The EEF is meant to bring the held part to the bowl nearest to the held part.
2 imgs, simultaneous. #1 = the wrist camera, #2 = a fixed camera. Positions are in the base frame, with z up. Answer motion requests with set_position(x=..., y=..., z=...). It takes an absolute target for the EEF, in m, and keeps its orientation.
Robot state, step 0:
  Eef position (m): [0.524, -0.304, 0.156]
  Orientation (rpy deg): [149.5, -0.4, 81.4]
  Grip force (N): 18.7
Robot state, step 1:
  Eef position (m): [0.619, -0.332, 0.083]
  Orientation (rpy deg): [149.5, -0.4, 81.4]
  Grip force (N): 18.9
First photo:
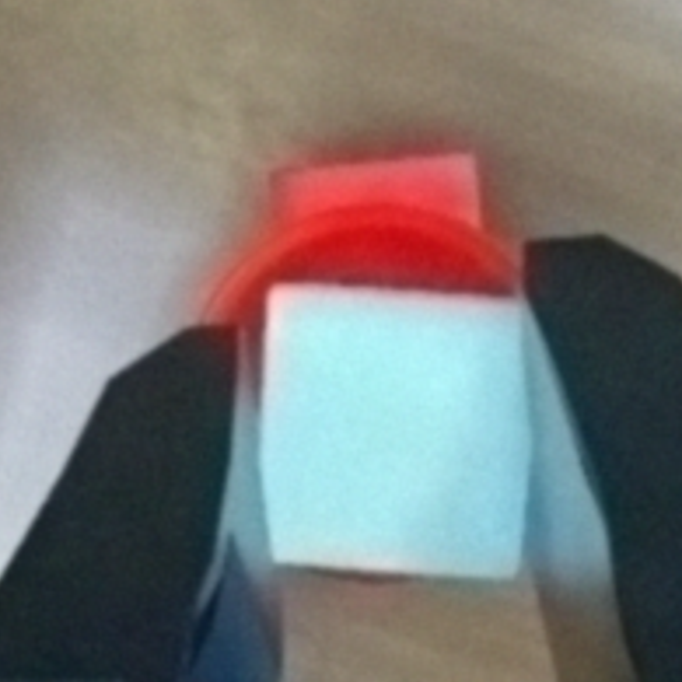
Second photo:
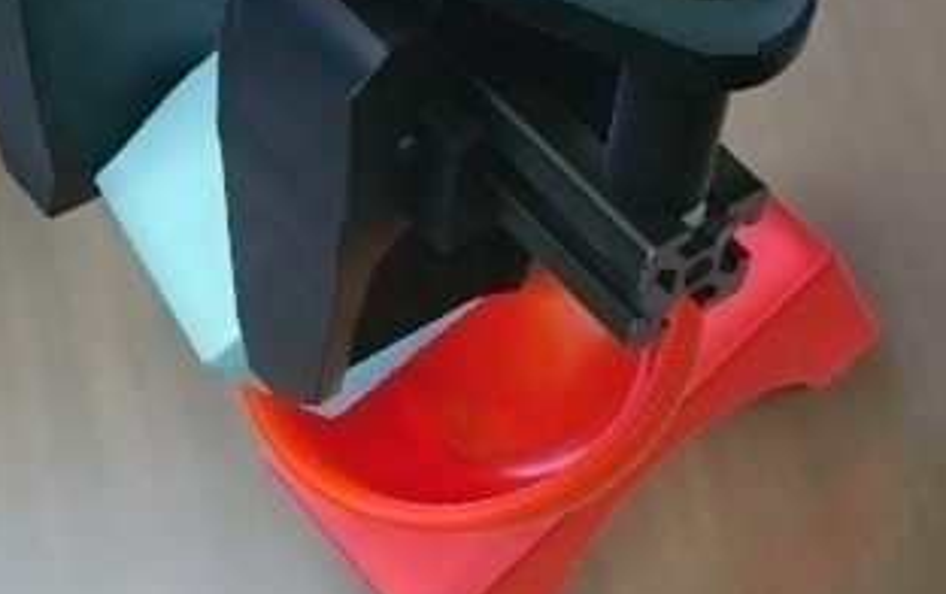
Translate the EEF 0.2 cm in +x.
set_position(x=0.621, y=-0.332, z=0.083)
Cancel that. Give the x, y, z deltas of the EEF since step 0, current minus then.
[0.095, -0.028, -0.073]
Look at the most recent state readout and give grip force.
18.9 N
